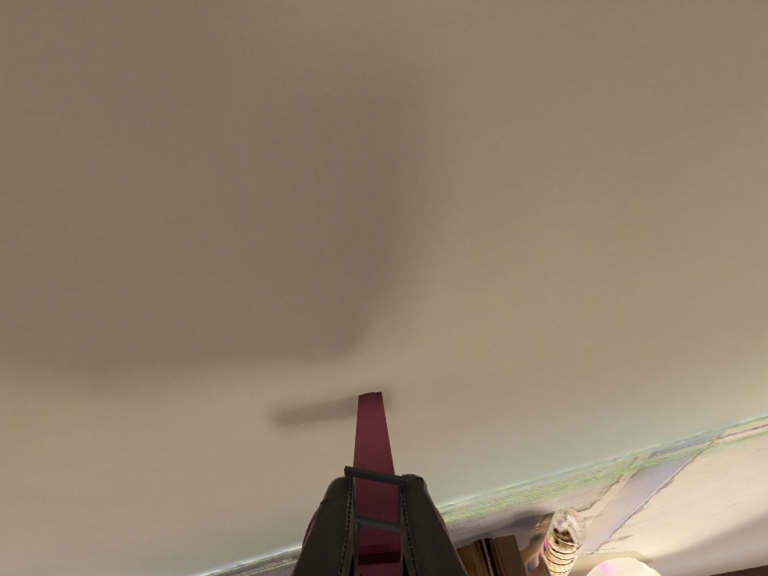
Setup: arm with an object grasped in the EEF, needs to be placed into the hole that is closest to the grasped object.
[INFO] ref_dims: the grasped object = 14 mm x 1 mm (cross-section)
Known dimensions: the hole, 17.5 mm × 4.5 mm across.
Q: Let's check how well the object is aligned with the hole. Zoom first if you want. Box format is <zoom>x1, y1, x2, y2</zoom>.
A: <zoom>310, 426, 460, 576</zoom>
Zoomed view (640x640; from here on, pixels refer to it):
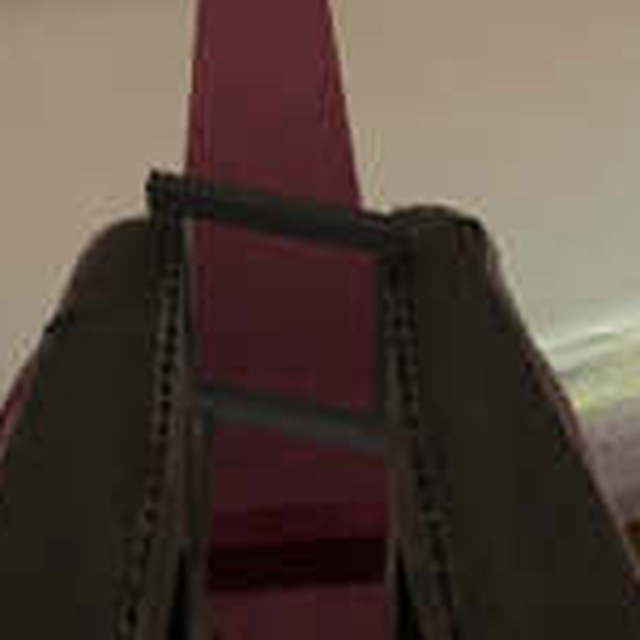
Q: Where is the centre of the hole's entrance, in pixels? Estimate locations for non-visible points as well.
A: (285, 546)
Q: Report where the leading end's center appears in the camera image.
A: (286, 425)
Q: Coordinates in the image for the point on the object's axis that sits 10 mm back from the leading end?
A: (283, 313)
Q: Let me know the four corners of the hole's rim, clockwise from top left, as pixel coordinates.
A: (150, 515), (416, 496), (424, 578), (149, 598)
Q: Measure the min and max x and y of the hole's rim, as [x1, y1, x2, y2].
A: [149, 496, 424, 598]
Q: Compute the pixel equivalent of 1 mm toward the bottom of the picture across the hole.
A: 18.3
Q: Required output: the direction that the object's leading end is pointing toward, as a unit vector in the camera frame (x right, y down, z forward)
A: [0.01, 0.88, 0.47]
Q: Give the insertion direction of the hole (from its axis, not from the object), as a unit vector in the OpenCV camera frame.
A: [-0.01, 0.69, 0.72]
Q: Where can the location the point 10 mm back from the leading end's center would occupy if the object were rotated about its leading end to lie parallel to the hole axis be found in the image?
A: (285, 375)
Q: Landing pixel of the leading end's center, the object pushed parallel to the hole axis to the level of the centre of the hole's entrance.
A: (287, 512)
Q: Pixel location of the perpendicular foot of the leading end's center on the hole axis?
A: (284, 464)
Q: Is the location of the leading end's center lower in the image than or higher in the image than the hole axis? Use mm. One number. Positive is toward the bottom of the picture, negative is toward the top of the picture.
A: -1.9
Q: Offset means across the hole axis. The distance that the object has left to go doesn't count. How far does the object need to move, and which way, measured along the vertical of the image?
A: 1.9 mm toward the bottom
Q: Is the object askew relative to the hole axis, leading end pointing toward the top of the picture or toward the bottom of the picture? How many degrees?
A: 18.0 deg down
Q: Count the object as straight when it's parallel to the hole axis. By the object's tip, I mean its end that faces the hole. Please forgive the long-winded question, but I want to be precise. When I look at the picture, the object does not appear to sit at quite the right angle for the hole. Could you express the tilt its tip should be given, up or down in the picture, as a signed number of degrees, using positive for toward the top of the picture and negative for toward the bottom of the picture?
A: +18.0°
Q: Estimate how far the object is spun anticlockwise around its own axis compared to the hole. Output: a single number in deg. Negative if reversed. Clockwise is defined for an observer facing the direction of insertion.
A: -15.9
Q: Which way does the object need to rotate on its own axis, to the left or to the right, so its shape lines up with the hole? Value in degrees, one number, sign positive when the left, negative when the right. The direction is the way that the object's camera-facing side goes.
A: -15.9
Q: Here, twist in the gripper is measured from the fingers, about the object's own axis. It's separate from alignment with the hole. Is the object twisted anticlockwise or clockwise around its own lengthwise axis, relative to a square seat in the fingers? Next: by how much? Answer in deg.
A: 14.5 deg clockwise
